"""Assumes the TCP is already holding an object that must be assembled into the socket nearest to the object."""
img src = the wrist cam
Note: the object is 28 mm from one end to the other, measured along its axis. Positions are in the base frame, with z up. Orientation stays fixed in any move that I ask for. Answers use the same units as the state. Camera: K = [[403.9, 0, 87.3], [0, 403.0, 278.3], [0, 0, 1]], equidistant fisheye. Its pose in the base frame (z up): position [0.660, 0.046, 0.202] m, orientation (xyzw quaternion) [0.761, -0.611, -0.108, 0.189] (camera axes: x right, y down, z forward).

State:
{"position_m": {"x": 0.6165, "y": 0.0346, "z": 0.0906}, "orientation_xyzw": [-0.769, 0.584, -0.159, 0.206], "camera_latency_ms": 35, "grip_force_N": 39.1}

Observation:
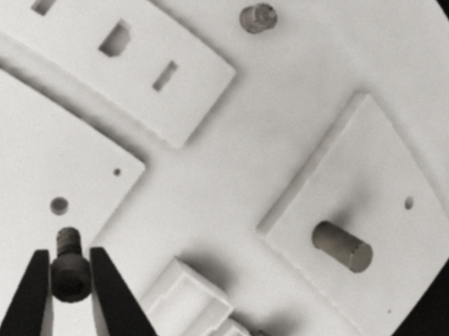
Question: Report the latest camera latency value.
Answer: 35 ms

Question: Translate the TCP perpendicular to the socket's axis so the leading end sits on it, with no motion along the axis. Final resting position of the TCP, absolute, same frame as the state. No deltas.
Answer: {"x": 0.6120, "y": 0.0366, "z": 0.0906}

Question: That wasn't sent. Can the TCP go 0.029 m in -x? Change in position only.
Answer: {"x": -0.0290, "y": 0.0000, "z": 0.0000}
